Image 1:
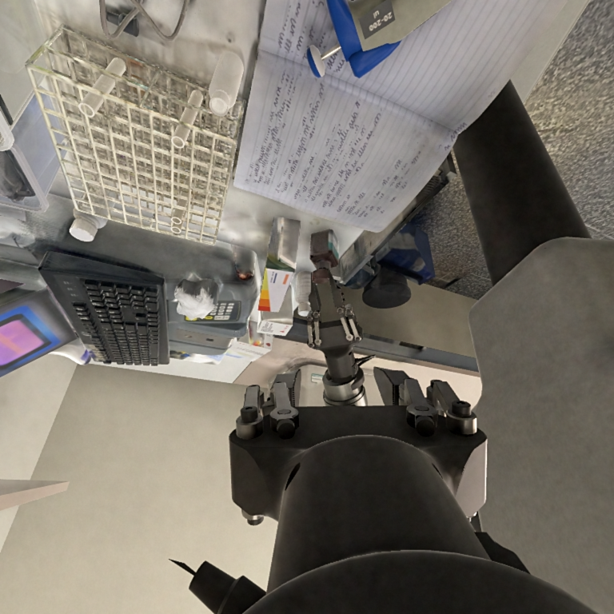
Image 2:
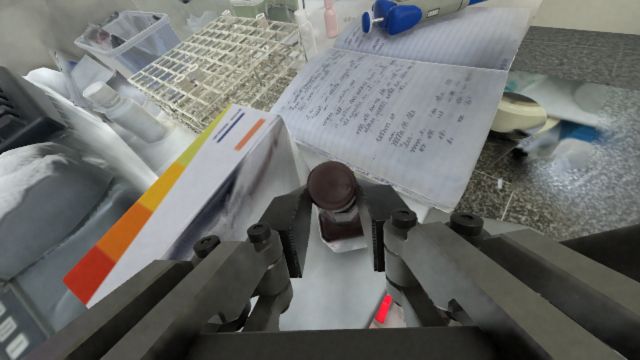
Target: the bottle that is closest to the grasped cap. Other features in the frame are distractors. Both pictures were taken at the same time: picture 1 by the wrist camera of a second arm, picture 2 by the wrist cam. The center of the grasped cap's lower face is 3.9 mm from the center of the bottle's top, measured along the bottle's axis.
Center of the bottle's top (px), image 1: (323, 271)
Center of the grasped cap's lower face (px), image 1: (320, 272)
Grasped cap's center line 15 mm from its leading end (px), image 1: (321, 281)
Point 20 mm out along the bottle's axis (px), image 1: (323, 282)
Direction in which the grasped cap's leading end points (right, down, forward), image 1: [-0.08, -0.96, 0.26]
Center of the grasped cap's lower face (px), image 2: (333, 190)
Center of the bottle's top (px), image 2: (340, 198)
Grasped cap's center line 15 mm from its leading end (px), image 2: (331, 184)
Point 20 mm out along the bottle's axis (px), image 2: (336, 183)
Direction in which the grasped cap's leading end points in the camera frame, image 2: [0.13, 0.25, 0.96]
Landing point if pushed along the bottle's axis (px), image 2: (334, 192)
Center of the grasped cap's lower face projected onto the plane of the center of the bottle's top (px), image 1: (320, 270)
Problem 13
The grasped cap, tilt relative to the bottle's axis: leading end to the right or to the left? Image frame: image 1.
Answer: Left
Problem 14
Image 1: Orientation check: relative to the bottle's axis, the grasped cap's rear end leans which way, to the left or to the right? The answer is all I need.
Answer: Right
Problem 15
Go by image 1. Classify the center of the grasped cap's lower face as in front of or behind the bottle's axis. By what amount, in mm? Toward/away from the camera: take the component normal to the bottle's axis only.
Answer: In front, 3.7 mm
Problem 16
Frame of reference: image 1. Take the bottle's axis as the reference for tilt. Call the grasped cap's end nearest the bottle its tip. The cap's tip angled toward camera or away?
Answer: toward
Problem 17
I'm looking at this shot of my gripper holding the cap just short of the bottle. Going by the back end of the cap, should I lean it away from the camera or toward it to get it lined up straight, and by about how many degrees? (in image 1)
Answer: Toward the camera, 13°
